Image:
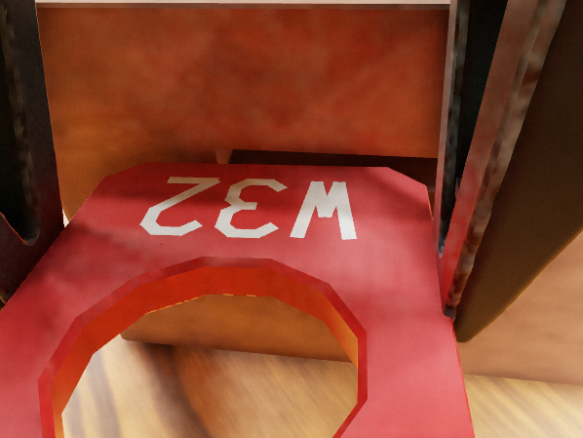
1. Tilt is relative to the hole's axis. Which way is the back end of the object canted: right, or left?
It's canted right.

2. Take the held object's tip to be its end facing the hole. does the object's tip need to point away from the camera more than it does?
no

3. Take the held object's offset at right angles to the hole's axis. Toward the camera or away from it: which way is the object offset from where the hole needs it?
Away

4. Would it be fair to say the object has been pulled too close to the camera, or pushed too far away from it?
pushed

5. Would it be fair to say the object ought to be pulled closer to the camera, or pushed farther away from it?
pulled

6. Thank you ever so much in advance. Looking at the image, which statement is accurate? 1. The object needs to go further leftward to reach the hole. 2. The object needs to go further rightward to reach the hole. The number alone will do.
2

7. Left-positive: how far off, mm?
17.9 mm

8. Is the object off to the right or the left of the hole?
It's off to the left.
